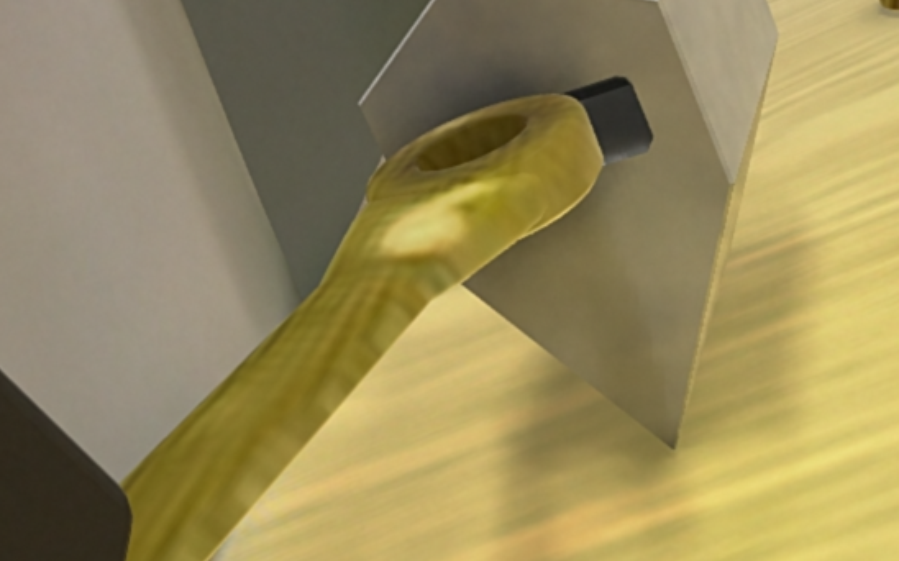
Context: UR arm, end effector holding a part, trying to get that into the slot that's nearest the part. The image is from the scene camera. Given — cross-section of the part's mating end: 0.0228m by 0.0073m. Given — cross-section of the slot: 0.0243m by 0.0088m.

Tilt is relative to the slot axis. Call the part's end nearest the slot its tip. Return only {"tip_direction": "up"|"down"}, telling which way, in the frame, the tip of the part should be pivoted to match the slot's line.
{"tip_direction": "down"}
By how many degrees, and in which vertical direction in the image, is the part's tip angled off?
4° up
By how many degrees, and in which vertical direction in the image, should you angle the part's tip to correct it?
4° down
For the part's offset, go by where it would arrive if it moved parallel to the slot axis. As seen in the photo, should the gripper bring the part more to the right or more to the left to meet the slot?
It should bring it more to the right.
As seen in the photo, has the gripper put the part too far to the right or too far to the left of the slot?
It has put it too far to the left.
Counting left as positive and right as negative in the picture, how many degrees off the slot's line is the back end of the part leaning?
7°
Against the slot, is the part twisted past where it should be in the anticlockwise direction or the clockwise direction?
clockwise
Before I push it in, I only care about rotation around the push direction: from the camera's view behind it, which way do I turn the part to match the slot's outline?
Counterclockwise
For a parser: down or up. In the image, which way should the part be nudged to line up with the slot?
down
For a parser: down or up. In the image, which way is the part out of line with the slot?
up
